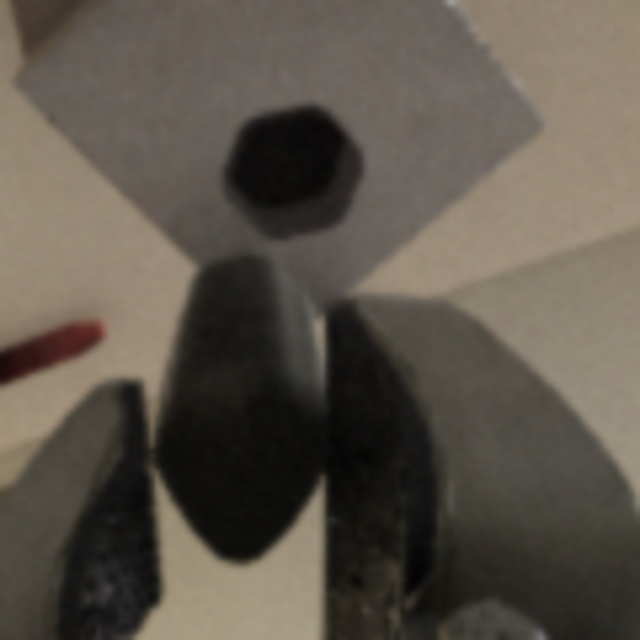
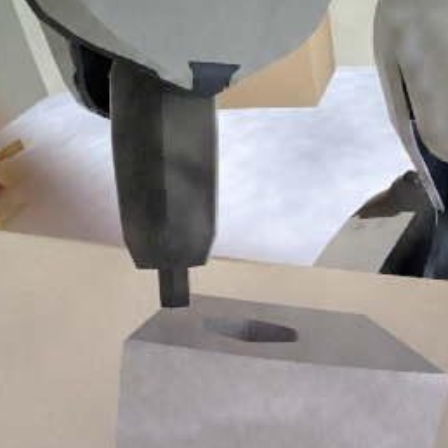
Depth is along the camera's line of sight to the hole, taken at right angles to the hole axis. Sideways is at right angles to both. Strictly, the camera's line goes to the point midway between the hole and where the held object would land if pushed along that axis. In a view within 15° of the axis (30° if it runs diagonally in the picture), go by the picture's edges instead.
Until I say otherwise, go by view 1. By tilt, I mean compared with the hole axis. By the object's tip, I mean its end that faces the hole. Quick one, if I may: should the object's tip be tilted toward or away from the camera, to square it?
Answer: Away

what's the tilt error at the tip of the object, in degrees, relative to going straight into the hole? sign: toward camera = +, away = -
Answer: +6°

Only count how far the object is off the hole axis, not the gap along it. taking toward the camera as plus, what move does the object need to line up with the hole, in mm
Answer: +9.2 mm

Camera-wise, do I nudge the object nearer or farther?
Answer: nearer

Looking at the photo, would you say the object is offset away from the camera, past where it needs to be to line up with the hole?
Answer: Yes

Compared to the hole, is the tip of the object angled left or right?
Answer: Right.

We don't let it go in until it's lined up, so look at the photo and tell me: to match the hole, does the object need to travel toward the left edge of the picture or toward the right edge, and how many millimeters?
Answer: Toward the right edge, 10.7 mm

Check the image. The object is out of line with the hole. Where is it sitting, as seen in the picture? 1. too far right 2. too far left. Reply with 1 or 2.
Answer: 2
